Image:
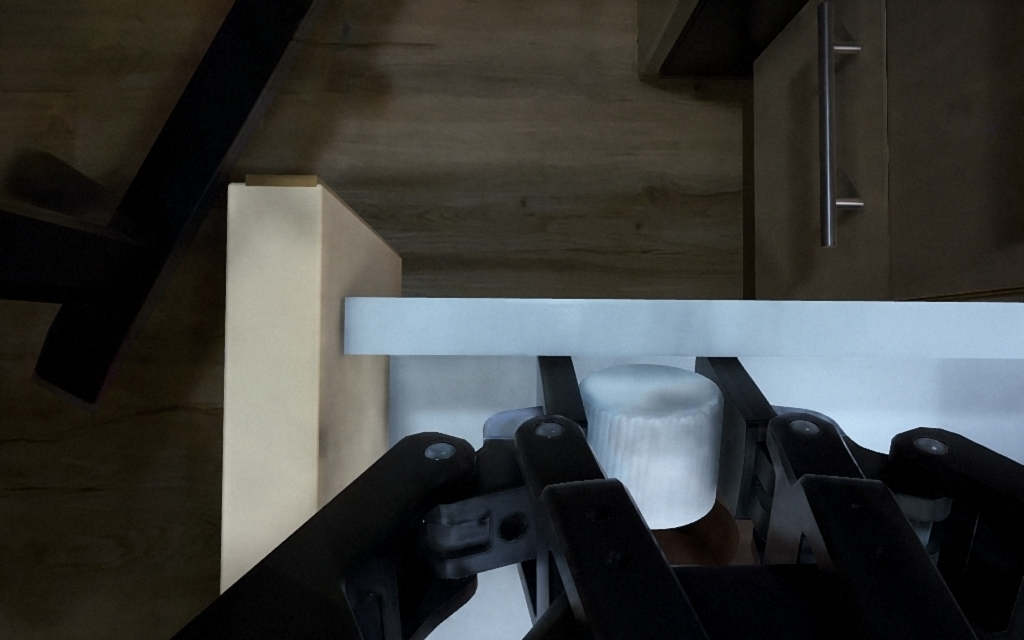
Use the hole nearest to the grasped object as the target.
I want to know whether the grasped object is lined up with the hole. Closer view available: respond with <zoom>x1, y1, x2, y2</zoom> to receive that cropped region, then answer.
<zoom>470, 310, 800, 640</zoom>
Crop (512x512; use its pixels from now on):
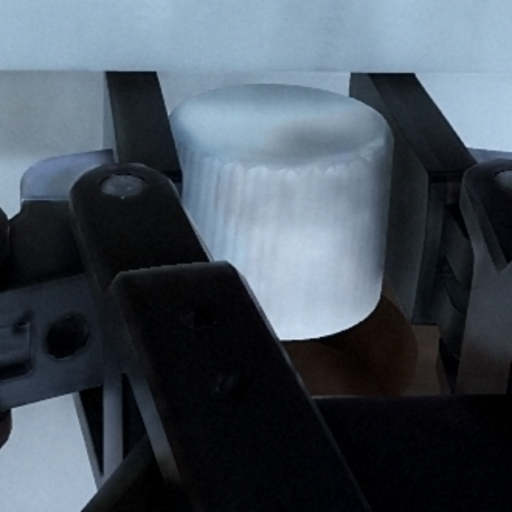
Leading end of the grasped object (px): (265, 279)
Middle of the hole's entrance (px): (301, 332)
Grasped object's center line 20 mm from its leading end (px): (271, 143)
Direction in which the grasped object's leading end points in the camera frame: [0.01, 0.96, 0.27]
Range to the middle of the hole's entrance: 16.9 cm
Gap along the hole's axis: 8.4 mm
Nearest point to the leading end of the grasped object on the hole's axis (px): (307, 283)
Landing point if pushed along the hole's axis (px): (260, 328)
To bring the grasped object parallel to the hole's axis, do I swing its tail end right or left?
Right
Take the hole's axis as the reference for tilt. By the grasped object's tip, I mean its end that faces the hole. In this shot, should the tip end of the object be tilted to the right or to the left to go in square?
It should be tilted to the left.
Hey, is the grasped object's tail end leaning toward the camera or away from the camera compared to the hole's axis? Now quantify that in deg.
Away, 8 deg
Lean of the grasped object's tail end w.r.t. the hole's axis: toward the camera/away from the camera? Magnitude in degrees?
Away, 8 deg
